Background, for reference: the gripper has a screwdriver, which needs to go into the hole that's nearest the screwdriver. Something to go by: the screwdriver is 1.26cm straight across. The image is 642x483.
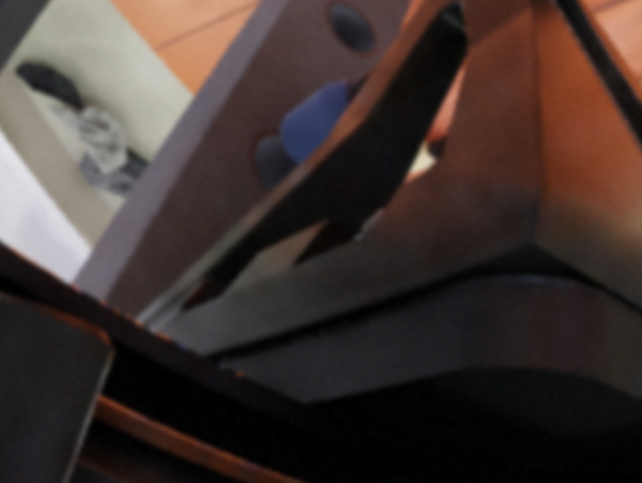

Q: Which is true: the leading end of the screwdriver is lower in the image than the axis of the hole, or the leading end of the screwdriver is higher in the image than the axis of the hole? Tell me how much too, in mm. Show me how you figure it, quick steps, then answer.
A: Leading end at [303, 143], hole at [286, 168]
Gap along the axis ≈ 7.3 mm
Pushed straight in, it lands at [281, 160]
Its miss has a component of 9.1 px toward the top of the picture
Scale that way ≈ 5.12 px/mm
Offset = 9.1 / 5.12 = 1.8 mm
=> higher, 1.8 mm

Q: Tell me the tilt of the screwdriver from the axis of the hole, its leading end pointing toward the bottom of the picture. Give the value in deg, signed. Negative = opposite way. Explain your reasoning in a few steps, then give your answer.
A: Leading end at [303, 143]
10 mm back along its center line: [335, 121]
If it were straight, that would be at [335, 118]
The difference has a component of 2.2 px toward the bottom of the picture
At about 5.47 px/mm, that's 2.2 / 5.47 = 0.4 mm
Its back end leans asin(0.4 / 10) = 2° that way, so its leading end points toward the top of the picture
=> -2

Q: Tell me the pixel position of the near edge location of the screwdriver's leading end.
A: [284, 158]
